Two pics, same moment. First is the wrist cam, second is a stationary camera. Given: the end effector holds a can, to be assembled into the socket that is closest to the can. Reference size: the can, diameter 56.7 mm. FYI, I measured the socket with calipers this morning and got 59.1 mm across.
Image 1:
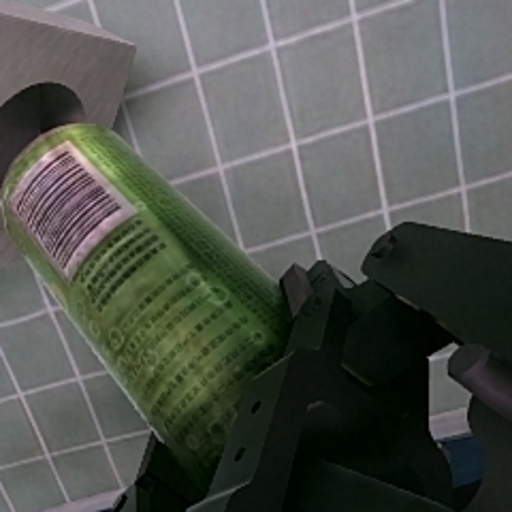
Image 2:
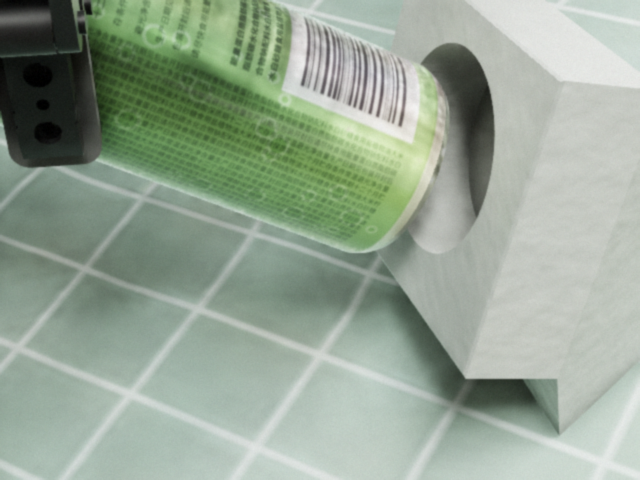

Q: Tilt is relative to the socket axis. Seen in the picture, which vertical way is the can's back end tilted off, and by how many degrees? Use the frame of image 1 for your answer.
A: Down, 12.1°
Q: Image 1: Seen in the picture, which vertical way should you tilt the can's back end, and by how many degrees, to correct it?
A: Up, 12.1°
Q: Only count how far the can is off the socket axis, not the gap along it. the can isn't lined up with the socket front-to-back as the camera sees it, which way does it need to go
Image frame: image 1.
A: forward, toward the camera
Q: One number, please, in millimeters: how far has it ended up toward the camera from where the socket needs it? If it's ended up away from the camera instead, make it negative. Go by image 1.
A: -10.5 mm
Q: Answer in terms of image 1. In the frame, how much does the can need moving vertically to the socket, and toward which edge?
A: 1.4 mm, toward the top edge
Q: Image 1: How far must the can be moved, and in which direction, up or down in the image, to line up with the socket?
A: 1.4 mm up
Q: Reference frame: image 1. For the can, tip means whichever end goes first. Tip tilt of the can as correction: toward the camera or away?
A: As correction, the tip should be tilted 10.7° toward the camera.
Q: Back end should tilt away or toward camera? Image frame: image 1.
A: away
